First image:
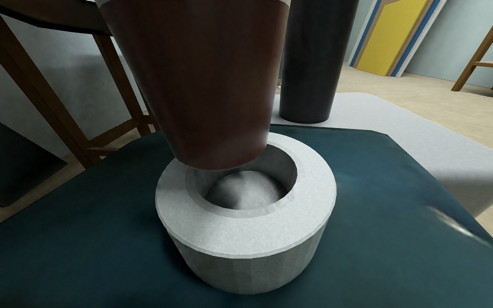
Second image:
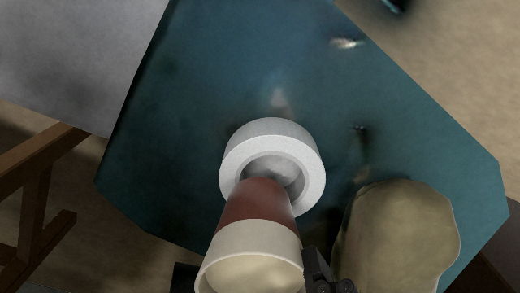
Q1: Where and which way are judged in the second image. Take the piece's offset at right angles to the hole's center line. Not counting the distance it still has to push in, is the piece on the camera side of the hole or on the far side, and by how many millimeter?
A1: On the far side, 8.2 mm.
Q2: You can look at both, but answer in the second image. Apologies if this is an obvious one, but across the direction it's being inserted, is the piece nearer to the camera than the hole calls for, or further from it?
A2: further
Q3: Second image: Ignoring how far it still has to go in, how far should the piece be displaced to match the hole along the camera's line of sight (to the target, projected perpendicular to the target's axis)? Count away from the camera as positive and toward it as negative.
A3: -8.2 mm
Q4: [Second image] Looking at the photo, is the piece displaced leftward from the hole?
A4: Yes
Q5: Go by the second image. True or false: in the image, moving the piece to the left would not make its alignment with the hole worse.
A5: False
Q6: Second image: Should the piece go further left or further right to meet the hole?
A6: right
